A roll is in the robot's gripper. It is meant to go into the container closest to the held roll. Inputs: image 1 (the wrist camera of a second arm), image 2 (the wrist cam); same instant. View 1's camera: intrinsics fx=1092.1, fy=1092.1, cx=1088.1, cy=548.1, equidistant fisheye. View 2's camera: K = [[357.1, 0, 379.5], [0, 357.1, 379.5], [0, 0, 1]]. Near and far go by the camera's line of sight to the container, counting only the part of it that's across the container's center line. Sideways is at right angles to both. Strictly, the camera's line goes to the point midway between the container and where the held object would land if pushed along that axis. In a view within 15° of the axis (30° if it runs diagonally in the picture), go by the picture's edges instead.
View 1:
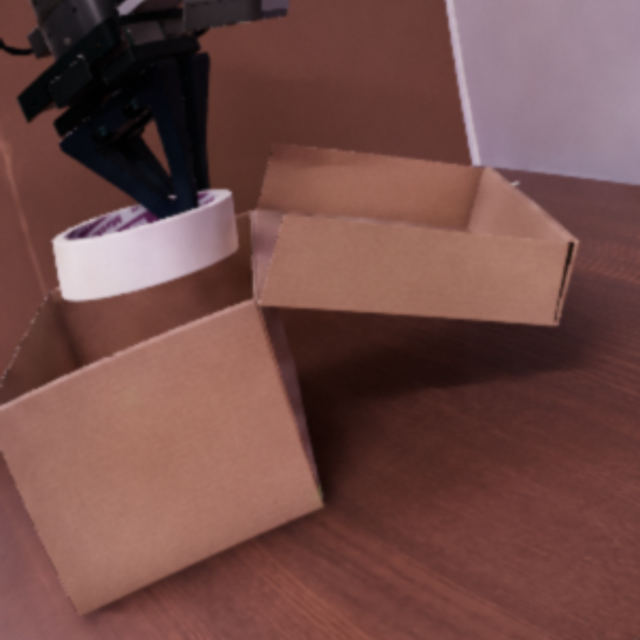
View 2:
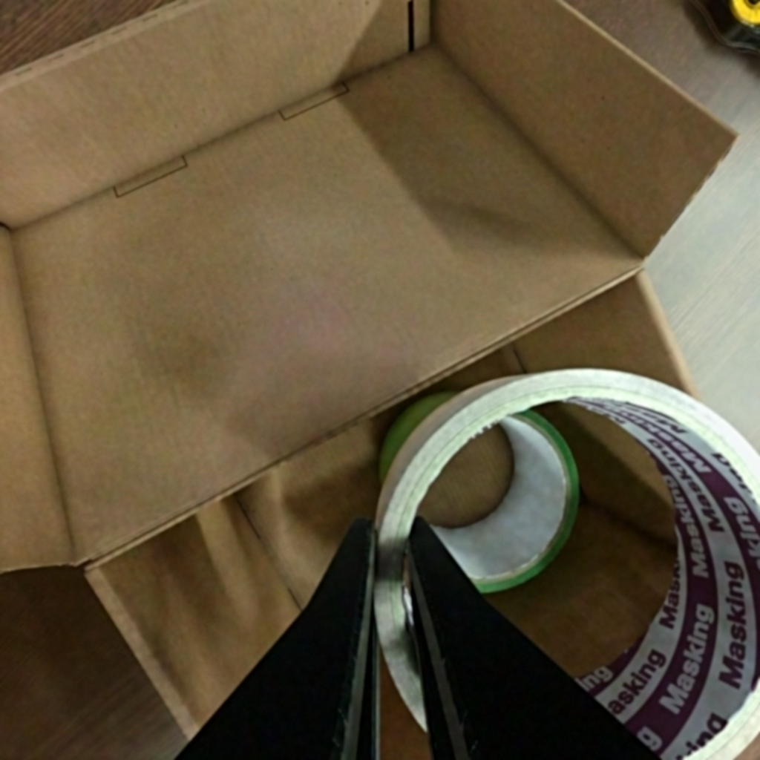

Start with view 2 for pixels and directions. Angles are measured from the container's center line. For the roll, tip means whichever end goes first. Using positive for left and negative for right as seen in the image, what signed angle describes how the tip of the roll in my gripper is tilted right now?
-2°
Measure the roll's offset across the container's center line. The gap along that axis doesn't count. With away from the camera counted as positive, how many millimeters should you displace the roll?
10.4 mm
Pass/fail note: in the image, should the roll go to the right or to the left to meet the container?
To the left
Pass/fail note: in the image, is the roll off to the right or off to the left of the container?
Off to the right
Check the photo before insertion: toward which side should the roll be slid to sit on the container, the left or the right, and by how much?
The left, 24.2 mm
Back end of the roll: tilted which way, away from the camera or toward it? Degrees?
Toward the camera, 7°
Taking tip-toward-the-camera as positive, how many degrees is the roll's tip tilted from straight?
-7 degrees
